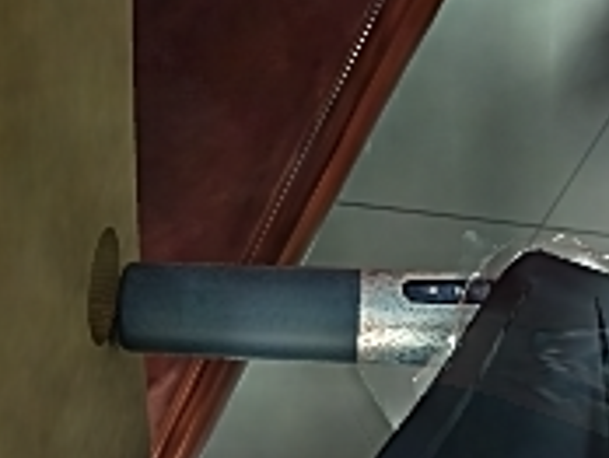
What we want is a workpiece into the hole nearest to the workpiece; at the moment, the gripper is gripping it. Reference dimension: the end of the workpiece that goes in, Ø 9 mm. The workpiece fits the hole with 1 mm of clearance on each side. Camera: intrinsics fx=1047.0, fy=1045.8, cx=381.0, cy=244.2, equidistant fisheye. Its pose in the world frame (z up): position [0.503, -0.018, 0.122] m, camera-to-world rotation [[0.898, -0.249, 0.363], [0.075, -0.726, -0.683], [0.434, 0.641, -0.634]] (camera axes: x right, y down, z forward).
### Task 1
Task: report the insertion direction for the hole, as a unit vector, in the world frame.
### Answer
[-0.87, 0.00, -0.49]
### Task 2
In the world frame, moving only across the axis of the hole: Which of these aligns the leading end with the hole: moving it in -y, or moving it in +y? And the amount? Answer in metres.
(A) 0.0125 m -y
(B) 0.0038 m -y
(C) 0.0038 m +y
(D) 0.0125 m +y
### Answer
C
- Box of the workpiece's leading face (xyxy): [113, 260, 132, 351]
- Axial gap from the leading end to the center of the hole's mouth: 0.0011 m
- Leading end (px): [123, 306]
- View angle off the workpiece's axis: 78°
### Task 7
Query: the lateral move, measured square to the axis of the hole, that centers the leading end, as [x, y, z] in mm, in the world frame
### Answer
[-0.6, 3.8, 1.1]
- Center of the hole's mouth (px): [104, 286]
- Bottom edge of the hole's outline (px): [98, 346]
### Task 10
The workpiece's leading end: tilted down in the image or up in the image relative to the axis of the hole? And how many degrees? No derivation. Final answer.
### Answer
3° down
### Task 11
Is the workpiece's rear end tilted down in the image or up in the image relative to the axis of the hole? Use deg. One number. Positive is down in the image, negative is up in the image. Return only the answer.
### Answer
-3
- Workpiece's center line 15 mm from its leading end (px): [280, 313]
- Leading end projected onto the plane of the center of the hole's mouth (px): [112, 305]
